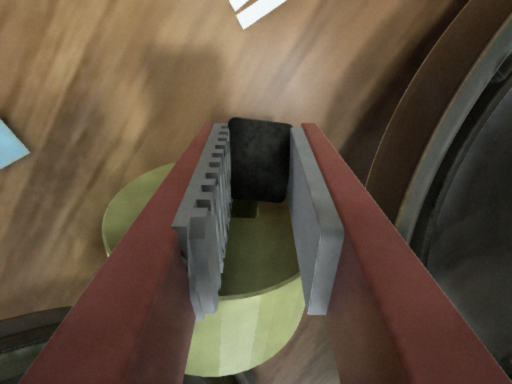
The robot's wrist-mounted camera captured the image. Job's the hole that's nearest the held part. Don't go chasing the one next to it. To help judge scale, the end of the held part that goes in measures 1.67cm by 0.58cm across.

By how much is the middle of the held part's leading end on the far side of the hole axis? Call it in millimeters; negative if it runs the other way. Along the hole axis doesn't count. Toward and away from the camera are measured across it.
-3
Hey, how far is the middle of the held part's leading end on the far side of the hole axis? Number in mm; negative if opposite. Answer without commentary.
-3
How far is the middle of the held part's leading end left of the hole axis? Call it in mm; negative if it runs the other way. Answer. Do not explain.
-10
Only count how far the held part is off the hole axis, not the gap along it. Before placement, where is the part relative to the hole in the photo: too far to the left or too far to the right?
It's too far to the right.
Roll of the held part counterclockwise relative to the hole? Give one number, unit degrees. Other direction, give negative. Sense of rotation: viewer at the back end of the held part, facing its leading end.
-4
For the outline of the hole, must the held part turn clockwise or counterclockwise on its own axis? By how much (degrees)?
Counterclockwise, 4 degrees
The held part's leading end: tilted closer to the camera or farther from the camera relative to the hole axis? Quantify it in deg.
Closer, 19 degrees
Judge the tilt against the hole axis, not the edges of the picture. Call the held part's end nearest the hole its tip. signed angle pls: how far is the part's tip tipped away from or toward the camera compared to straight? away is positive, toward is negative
-19°
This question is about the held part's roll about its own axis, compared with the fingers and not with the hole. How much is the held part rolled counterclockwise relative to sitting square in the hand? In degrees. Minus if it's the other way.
+1
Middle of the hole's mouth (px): (221, 205)
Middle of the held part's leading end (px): (256, 201)
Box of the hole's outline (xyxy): [182, 193, 259, 218]
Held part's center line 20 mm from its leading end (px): (262, 125)
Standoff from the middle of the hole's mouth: 4 mm
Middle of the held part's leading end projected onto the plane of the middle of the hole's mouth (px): (254, 212)
